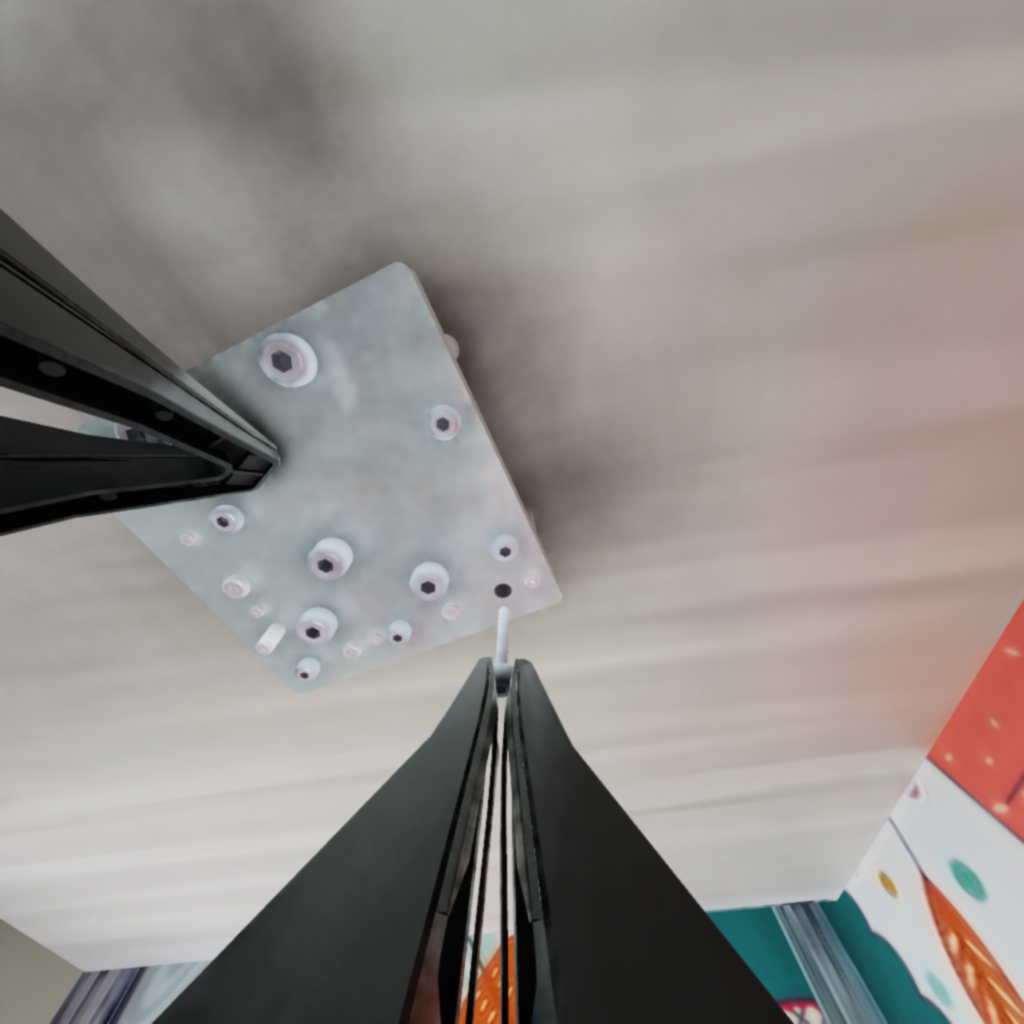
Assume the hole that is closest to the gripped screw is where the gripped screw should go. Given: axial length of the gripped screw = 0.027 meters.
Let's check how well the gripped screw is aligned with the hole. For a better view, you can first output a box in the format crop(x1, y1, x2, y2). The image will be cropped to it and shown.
crop(430, 520, 600, 690)
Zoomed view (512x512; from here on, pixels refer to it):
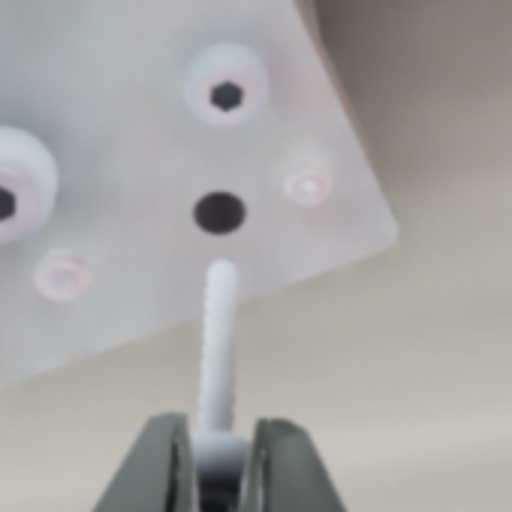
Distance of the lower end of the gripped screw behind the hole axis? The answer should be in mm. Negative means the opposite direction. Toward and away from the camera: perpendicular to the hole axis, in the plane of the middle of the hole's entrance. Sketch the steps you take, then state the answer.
Leading end at (223, 270), hole at (219, 213)
Gap along the axis ≈ 15.2 mm
Pushed straight in, it lands at (220, 182)
Its miss has a component of 30.4 px toward the viewer
Scale that way ≈ 7.05 px/mm
Offset = 30.4 / 7.05 = 4.3 mm
=> -4.3
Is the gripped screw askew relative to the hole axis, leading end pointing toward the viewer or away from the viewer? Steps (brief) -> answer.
Leading end at (223, 270)
20 mm back along its center line: (215, 435)
If it were straight, that would be at (228, 422)
The difference has a component of 13.5 px away from the viewer
At about 8.36 px/mm, that's 13.5 / 8.36 = 1.6 mm
Its tail end leans asin(1.6 / 20) = 5° that way, so its leading end points toward the viewer
=> toward
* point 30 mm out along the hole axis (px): (226, 412)
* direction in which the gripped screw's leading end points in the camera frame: [0.01, -0.50, 0.87]
